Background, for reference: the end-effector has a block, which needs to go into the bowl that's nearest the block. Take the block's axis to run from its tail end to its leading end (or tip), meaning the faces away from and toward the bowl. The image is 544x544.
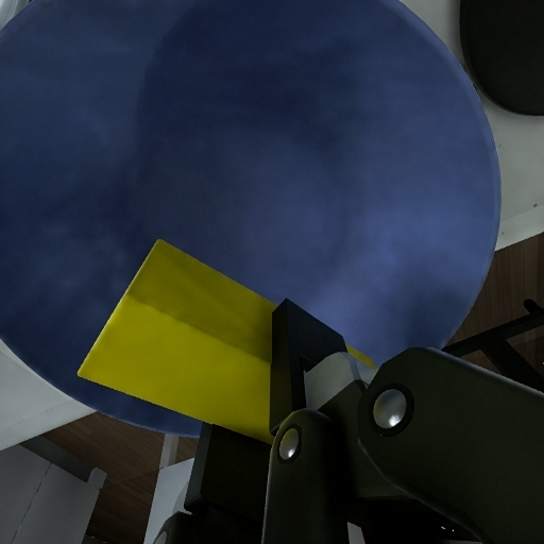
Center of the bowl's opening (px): [244, 296]
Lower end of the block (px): [257, 333]
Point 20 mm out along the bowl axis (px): [244, 337]
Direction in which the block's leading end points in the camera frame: [-0.08, -0.50, 0.86]
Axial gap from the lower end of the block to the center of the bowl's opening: 10.2 mm
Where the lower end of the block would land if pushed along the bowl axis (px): [256, 313]
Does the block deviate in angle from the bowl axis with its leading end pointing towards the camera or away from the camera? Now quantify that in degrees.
2 degrees away
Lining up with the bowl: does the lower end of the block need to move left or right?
Left
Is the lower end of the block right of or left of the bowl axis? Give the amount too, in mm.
4.0 mm right
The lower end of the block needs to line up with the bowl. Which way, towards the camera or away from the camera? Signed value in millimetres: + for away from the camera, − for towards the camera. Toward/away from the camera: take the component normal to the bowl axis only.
-7.8
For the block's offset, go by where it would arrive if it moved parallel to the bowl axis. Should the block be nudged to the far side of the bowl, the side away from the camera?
No
